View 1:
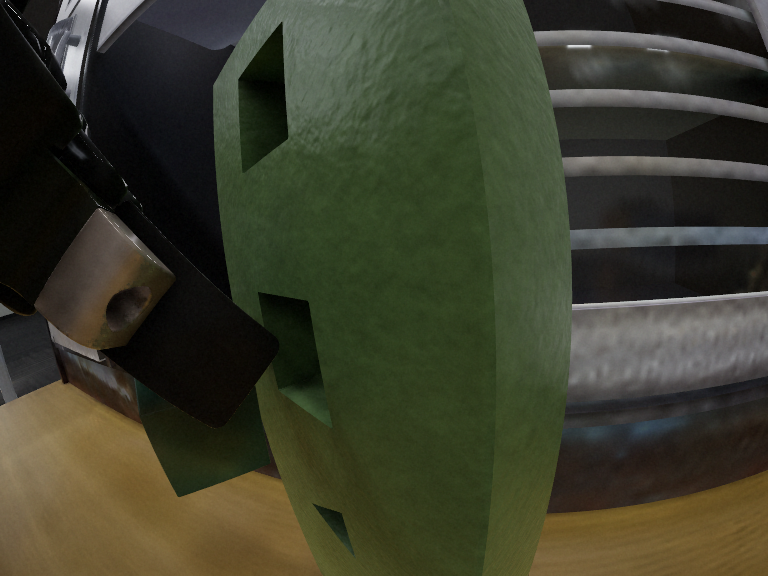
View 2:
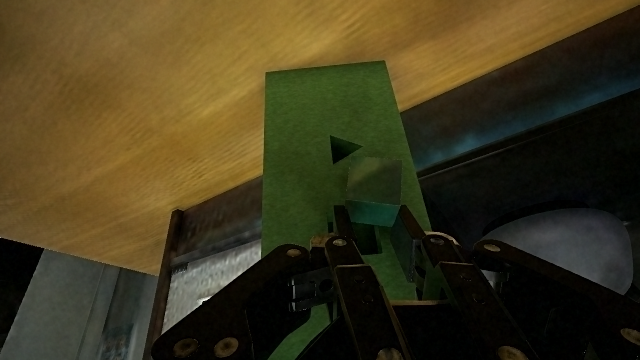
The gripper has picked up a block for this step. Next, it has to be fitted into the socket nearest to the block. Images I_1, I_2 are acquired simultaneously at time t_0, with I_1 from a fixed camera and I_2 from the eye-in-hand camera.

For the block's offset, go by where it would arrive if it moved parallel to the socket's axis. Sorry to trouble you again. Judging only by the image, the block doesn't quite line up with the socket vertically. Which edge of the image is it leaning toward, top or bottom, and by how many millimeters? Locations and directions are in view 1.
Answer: Bottom, 6 mm
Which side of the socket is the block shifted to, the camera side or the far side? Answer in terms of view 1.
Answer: The far side, 14 mm.
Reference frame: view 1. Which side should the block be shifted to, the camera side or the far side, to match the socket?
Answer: The camera side, 14 mm.
